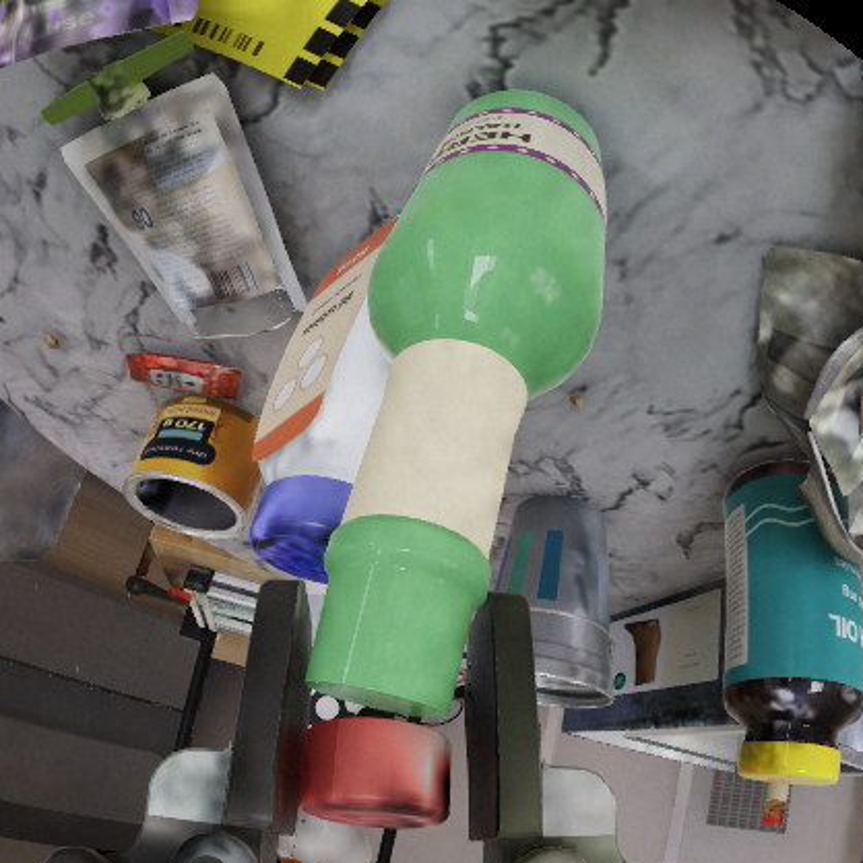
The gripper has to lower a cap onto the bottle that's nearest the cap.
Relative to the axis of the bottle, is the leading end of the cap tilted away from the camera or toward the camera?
Away
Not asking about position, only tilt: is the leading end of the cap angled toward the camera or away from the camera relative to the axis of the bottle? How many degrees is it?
15.4 degrees away
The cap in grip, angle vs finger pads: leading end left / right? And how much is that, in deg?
2.2 degrees right
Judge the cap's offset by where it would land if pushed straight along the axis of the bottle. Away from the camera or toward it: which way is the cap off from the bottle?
away
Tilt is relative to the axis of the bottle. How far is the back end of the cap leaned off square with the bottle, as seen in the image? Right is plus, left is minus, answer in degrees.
6.8°
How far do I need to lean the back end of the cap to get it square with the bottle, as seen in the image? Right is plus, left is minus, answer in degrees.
-6.8°
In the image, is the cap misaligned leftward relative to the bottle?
No
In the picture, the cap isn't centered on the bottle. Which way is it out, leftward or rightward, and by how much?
Rightward, 1.7 mm
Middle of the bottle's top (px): [375, 702]
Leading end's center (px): [378, 742]
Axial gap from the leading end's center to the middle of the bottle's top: 5.0 mm
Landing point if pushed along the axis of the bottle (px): [384, 713]
